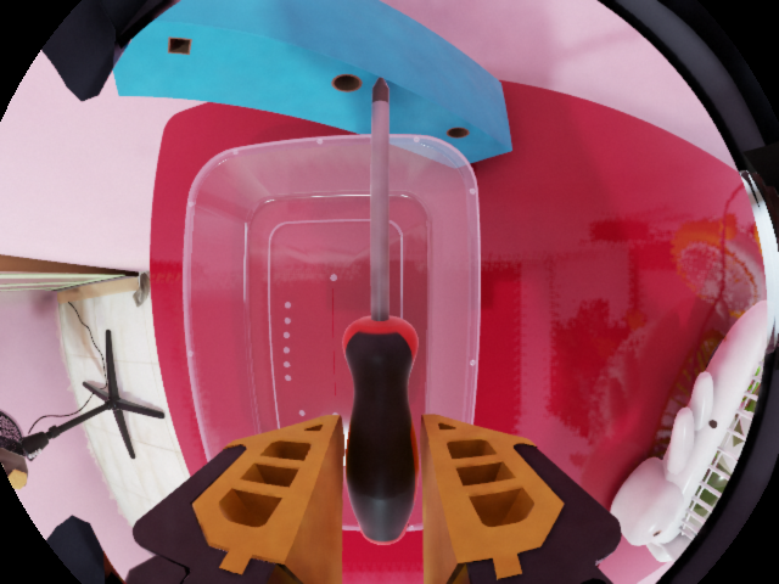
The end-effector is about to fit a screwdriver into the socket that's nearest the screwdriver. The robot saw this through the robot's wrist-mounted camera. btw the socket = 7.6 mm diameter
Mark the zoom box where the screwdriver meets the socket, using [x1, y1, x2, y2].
[300, 20, 450, 170]
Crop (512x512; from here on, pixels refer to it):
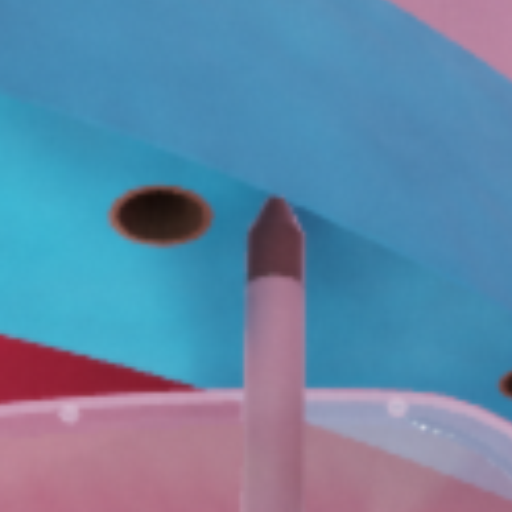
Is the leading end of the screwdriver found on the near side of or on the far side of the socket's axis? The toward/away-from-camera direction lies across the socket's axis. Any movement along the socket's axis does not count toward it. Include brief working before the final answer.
Leading end at [275, 198], socket at [160, 216]
Gap along the axis ≈ 0.6 mm
Pushed straight in, it lands at [275, 194]
Its miss has a component of 26.0 px to the near side
Scale that way ≈ 6.94 px/mm
Offset = 26.0 / 6.94 = 3.7 mm
Final answer: near side
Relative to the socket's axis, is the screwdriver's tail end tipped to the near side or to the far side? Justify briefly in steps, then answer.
If it were straight, the screwdriver would be seen about 50° from end-on
It's seen about 57° from end-on
Its tail end leans 57 - 50 = 7° to the far side, so its leading end points to the near side
Final answer: far side
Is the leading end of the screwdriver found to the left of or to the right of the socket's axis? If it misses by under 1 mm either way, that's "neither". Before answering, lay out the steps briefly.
Leading end at [275, 198], socket at [160, 216]
Gap along the axis ≈ 0.6 mm
Pushed straight in, it lands at [275, 194]
Its miss has a component of 114.0 px right
Scale that way ≈ 11.81 px/mm
Offset = 114.0 / 11.81 = 9.7 mm
Final answer: right
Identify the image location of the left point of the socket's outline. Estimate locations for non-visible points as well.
[116, 217]
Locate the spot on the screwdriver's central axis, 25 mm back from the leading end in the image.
[272, 464]
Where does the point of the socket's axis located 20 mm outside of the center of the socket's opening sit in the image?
[146, 406]
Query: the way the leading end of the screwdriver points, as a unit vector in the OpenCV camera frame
[0.00, -0.99, -0.15]
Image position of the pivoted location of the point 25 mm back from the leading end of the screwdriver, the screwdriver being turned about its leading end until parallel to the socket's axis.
[271, 449]
